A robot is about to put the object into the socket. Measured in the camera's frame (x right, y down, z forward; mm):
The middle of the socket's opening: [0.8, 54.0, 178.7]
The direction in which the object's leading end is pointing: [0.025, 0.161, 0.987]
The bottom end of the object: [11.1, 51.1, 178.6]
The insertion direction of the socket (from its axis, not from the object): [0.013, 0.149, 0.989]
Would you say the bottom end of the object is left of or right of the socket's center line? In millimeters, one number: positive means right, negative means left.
+10.3
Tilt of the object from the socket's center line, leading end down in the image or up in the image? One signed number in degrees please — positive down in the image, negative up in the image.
+1
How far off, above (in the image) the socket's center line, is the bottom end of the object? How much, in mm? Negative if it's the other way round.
+2.8
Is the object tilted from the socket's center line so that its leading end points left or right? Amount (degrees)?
right, 1°
